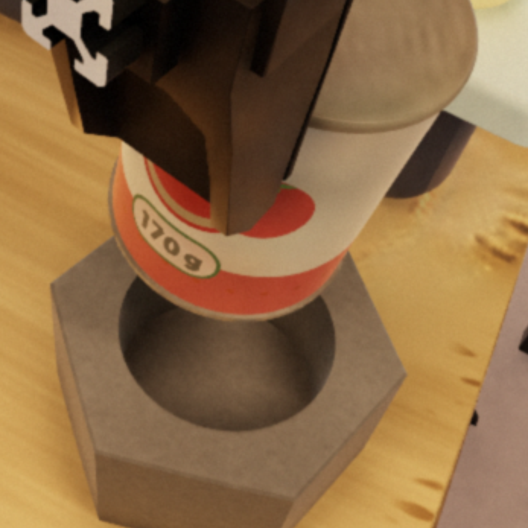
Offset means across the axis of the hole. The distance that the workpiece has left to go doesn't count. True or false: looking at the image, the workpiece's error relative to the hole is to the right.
False
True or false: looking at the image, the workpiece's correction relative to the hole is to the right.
True
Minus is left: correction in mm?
4.8 mm
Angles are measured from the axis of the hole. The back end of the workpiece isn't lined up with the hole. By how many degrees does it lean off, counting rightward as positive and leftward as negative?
+6°
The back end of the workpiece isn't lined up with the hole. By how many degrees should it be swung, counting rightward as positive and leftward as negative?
-6°
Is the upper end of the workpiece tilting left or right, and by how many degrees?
Right, 6 degrees
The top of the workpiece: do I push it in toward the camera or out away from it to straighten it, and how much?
Out away from the camera, 6 degrees
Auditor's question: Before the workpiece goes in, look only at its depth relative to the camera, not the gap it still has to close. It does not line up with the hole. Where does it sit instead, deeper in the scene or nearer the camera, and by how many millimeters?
Deeper in the scene, 3.0 mm
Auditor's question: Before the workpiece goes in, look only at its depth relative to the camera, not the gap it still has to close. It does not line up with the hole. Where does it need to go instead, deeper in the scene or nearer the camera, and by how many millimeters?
Nearer the camera, 3.0 mm
